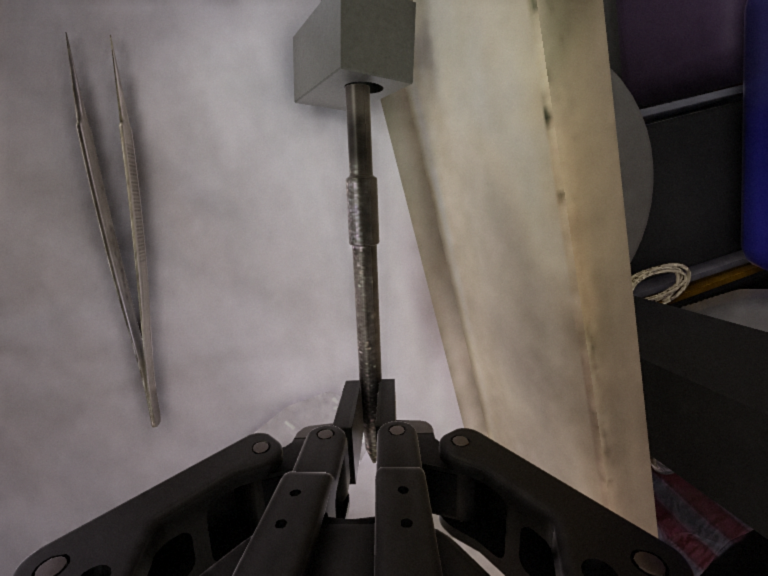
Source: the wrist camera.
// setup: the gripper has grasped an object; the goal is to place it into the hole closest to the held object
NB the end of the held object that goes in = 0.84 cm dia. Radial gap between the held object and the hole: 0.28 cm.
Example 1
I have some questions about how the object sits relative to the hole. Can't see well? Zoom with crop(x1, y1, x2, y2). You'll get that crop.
crop(290, 30, 430, 170)
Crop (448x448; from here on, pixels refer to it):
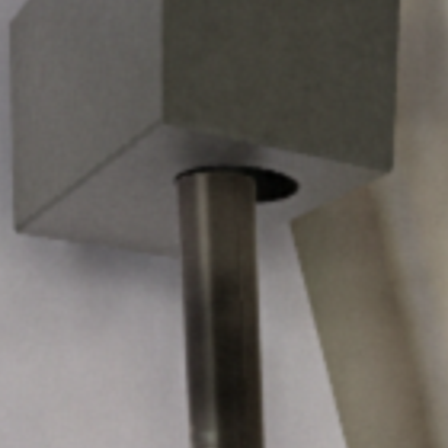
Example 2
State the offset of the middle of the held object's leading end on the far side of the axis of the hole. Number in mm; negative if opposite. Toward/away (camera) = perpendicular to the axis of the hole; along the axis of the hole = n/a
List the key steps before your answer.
Leading end at [215, 181], hole at [236, 185]
Gap along the axis ≈ 1.5 mm
Pushed straight in, it lands at [215, 166]
Its miss has a component of 18.1 px closer to the camera
Scale that way ≈ 2.85 px/mm
Offset = 18.1 / 2.85 = 6.4 mm
Answer: -6.4
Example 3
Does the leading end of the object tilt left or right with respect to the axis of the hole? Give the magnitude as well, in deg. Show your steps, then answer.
Leading end at [215, 181]
20 mm back along its center line: [224, 380]
If it were straight, that would be at [213, 379]
The difference has a component of 10.9 px right
At about 9.11 px/mm, that's 10.9 / 9.11 = 1.2 mm
Its tail end leans asin(1.2 / 20) = 3° that way, so its leading end points left
Answer: Left, 3 degrees
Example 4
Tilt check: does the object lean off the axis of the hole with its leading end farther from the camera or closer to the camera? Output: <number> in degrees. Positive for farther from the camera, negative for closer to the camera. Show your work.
If it were straight, the object would be seen about 74° from end-on
It's seen about 77° from end-on
Its tail end leans 77 - 74 = 3° farther from the camera, so its leading end points closer to the camera
Answer: -3
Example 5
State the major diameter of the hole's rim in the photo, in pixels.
126 px
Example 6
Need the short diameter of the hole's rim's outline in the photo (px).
38 px
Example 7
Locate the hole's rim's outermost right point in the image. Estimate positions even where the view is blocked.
[299, 188]
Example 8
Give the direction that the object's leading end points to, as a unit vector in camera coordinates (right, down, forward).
[-0.03, -0.97, -0.25]
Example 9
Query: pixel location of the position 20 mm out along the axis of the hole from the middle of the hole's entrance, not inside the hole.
[233, 375]
